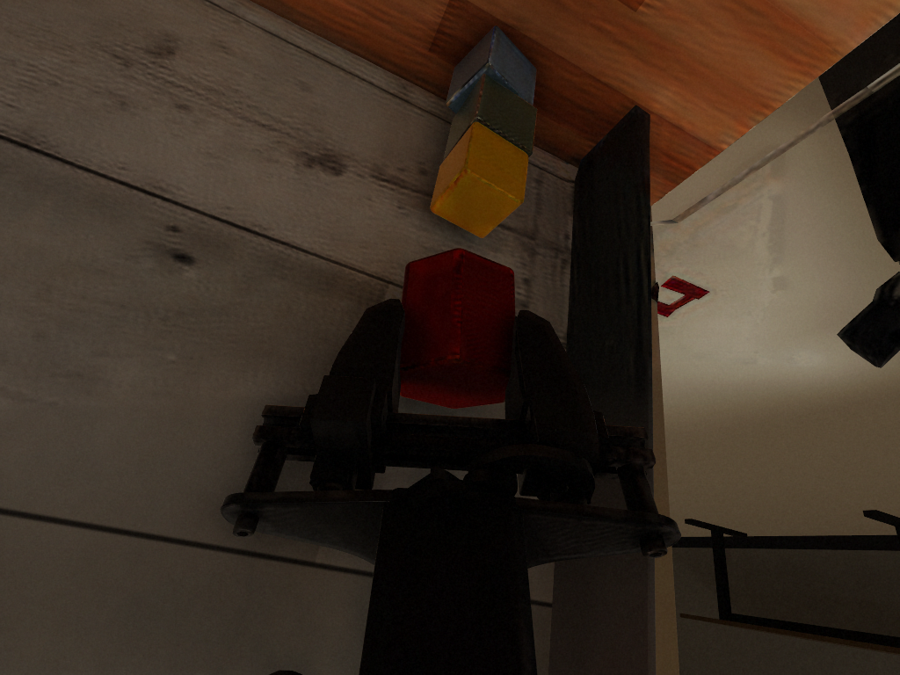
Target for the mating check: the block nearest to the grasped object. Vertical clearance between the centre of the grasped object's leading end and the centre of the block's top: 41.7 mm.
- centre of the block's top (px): [474, 208]
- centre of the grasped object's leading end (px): [458, 283]
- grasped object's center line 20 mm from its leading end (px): [456, 331]
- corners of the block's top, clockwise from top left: [463, 169], [523, 203], [483, 240], [429, 211]
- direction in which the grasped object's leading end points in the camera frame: [0.04, -0.88, 0.47]
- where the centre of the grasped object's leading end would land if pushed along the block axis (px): [473, 199]
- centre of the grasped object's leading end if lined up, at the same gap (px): [459, 291]
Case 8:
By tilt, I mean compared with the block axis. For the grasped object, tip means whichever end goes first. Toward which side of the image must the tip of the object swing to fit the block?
Right
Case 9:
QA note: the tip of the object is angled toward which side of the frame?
Left
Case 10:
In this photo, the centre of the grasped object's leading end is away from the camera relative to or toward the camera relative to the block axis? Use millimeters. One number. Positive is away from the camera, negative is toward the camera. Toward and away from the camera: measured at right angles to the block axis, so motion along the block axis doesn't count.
-5.0
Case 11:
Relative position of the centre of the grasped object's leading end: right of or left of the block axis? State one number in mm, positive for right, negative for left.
-0.9
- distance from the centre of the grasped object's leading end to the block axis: 5.1 mm
